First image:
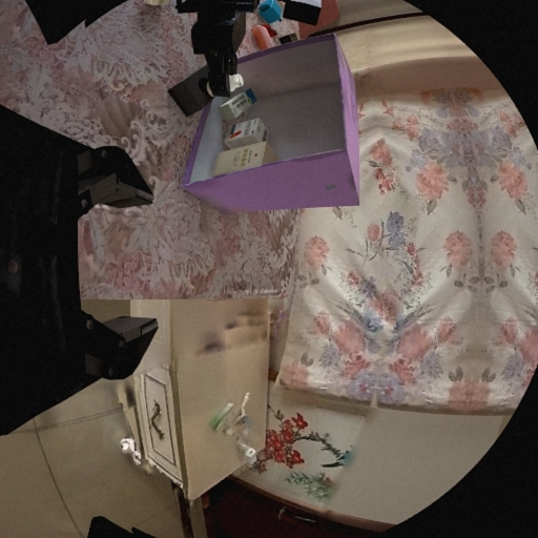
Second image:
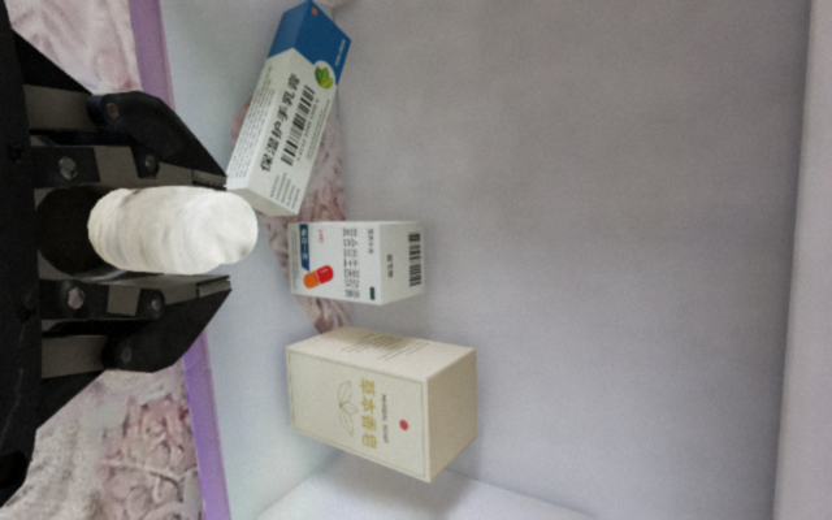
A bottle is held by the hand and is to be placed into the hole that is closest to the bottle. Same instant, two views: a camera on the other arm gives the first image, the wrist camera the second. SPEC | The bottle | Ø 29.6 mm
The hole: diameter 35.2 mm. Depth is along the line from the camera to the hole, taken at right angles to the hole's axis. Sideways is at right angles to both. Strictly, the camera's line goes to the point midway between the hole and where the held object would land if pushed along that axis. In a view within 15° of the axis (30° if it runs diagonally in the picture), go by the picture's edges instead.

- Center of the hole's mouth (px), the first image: (206, 86)
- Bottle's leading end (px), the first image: (211, 89)
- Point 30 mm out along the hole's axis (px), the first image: (219, 79)
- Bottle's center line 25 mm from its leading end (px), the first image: (223, 84)
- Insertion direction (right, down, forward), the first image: [-0.85, 0.00, 0.53]
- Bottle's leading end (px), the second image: (130, 229)
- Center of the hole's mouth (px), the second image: (96, 229)
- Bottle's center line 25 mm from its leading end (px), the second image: (171, 228)
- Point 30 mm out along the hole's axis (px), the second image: (130, 230)
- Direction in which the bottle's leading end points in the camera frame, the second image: [-0.87, -0.03, 0.50]
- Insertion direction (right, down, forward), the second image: [-0.79, -0.05, 0.62]
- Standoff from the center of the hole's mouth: 3 mm
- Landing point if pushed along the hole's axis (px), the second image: (127, 229)
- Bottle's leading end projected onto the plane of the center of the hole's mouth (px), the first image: (209, 89)
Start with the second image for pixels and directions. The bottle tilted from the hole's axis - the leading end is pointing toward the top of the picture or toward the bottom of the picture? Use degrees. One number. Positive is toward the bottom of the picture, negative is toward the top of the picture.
0.9
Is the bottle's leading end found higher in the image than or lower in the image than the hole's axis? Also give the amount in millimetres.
0 mm
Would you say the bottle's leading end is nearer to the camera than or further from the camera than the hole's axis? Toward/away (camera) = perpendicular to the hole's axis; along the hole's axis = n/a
Further
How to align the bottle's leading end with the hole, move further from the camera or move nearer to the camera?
Nearer
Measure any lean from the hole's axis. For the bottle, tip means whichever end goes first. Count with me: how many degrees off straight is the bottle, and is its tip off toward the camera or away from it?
8.4 degrees, toward the camera.
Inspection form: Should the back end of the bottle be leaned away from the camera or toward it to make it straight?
The back end should be leaned 8.4° toward the camera.
